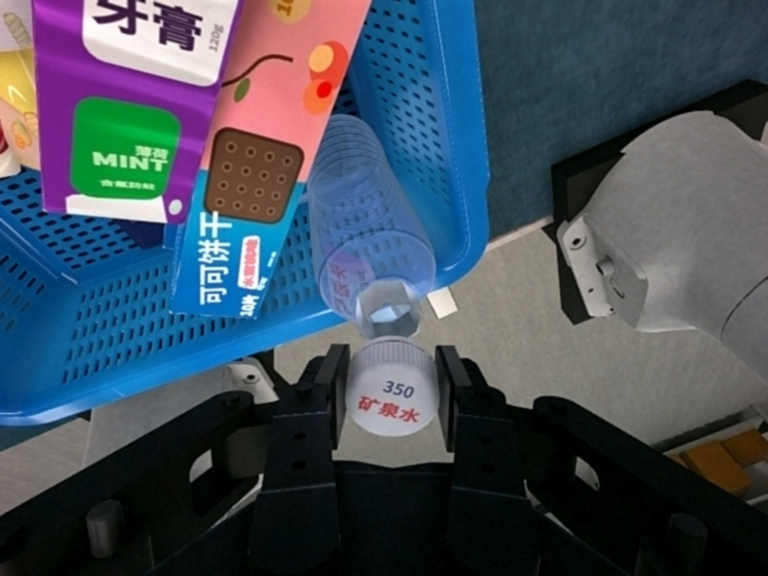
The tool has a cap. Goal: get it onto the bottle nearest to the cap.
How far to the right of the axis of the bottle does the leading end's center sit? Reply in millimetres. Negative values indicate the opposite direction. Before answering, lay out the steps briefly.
Leading end at (392, 371), bottle at (392, 325)
Gap along the axis ≈ 20.7 mm
Pushed straight on, it lands at (381, 331)
Its miss has a component of 12.4 px left
Scale that way ≈ 2.43 px/mm
Offset = 12.4 / 2.43 = 5.1 mm
Answer: -5.1
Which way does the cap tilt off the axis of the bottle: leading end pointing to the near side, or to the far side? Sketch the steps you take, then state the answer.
If it were straight, the cap would be seen about 55° from end-on
It's seen about 38° from end-on
Its rear end leans 55 - 38 = 17° to the near side, so its leading end points to the far side
Answer: far side
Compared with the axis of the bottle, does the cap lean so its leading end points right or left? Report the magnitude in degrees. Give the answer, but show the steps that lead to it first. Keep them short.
Leading end at (392, 371)
10 mm back along its center line: (392, 389)
If it were straight, that would be at (398, 394)
The difference has a component of 4.4 px left
At about 2.81 px/mm, that's 4.4 / 2.81 = 1.6 mm
Its rear end leans asin(1.6 / 10) = 9° that way, so its leading end points right
Answer: right, 9°
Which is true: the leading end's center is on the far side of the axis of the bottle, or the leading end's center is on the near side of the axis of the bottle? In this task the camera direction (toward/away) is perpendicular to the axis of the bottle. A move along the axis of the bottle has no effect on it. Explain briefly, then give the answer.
Leading end at (392, 371), bottle at (392, 325)
Gap along the axis ≈ 20.7 mm
Pushed straight on, it lands at (381, 331)
Its miss has a component of 3.2 px to the far side
Scale that way ≈ 1.61 px/mm
Offset = 3.2 / 1.61 = 2.0 mm
Answer: far side
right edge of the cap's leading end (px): (435, 363)
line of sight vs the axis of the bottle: 48°
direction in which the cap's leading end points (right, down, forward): [0.01, -0.45, 0.89]
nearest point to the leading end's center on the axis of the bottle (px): (404, 365)
